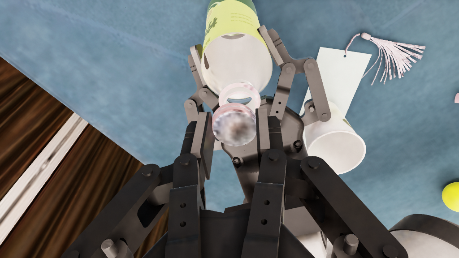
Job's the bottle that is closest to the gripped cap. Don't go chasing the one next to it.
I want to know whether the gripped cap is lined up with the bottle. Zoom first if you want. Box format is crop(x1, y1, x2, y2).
crop(170, 30, 300, 160)
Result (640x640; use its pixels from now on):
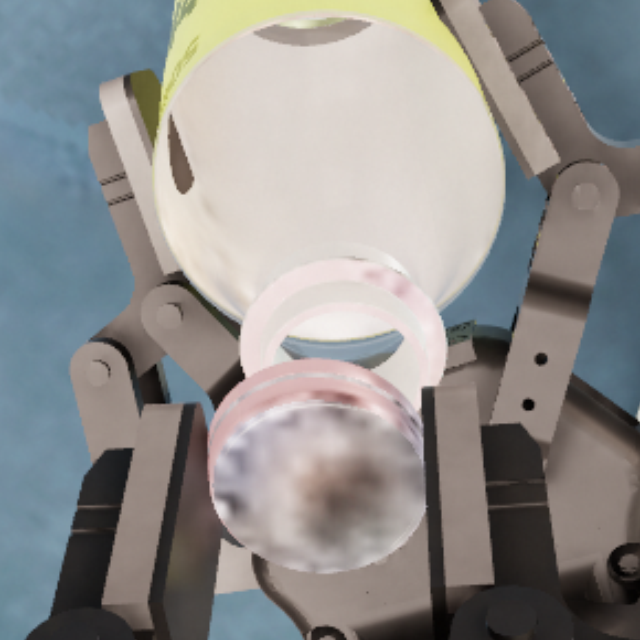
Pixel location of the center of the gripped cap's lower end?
(317, 451)
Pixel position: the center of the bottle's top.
(345, 377)
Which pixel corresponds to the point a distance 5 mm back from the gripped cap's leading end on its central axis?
(316, 474)
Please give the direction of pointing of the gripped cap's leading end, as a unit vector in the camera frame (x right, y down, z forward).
[0.06, -0.59, 0.80]
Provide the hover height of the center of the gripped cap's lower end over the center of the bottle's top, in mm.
29.8 mm
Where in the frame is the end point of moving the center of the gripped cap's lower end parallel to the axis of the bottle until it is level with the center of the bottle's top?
(324, 334)
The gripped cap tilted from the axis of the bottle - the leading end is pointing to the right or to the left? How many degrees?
Right, 1°
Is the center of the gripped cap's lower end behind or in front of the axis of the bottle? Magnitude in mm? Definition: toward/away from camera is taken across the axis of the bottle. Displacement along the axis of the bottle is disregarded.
In front, 7.0 mm
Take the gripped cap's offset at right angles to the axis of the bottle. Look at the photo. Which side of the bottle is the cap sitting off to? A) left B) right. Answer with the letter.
A
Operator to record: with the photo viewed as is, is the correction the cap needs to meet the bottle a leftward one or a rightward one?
Rightward
